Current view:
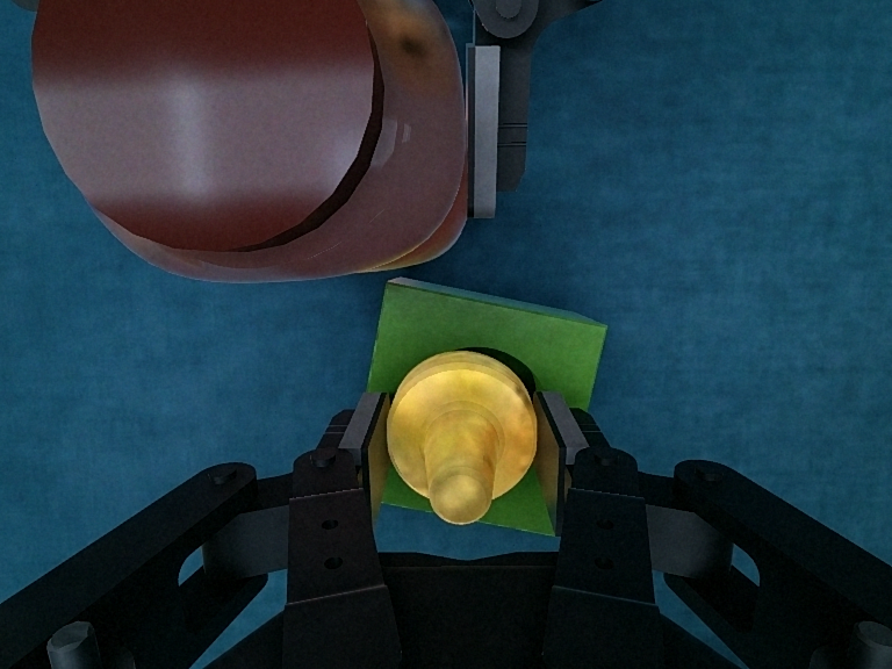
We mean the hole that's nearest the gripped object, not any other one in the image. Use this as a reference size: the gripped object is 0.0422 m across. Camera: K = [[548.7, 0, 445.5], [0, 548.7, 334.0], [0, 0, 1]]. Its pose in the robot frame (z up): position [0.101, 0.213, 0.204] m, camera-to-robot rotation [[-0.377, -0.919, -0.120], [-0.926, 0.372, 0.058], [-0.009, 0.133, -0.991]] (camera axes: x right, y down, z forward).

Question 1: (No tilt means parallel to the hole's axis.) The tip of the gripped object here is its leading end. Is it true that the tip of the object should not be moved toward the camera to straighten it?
Yes

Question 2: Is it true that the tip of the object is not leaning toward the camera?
No

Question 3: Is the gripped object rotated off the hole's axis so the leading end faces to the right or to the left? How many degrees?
1.4 degrees right

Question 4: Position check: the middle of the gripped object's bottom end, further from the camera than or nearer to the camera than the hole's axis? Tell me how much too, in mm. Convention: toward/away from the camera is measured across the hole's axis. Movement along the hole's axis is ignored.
1.2 mm nearer

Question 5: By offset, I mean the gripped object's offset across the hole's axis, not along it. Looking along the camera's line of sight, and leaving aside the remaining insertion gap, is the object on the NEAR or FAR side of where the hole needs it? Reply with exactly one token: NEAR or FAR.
NEAR

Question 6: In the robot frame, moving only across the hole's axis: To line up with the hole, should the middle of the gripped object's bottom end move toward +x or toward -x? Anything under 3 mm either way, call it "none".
none

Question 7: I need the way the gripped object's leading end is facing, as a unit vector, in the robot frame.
[0.05, -0.04, -1.00]

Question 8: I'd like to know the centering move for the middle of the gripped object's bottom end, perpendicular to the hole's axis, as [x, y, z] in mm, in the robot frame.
[-2.3, -3.9, 0.0]

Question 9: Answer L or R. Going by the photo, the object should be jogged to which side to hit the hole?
R

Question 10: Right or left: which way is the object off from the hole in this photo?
It's off to the left.
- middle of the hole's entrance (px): [476, 419]
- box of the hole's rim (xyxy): [404, 346, 550, 489]
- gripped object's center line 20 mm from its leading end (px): [461, 445]
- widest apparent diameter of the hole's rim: 147 px
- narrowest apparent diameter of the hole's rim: 142 px
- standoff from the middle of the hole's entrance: 1.5 mm
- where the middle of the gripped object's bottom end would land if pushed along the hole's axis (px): [461, 417]
